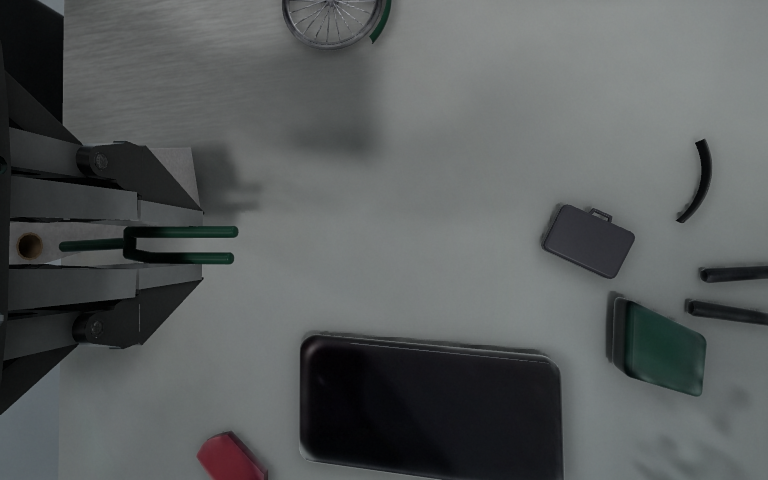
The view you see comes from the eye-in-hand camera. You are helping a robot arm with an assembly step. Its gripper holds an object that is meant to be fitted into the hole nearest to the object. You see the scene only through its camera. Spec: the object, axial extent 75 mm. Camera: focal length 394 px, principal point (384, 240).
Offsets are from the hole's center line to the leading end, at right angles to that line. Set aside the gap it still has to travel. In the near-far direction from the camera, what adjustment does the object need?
Move it nearer the camera.
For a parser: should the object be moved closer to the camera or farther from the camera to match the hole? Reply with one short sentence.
It should be moved closer to the camera.
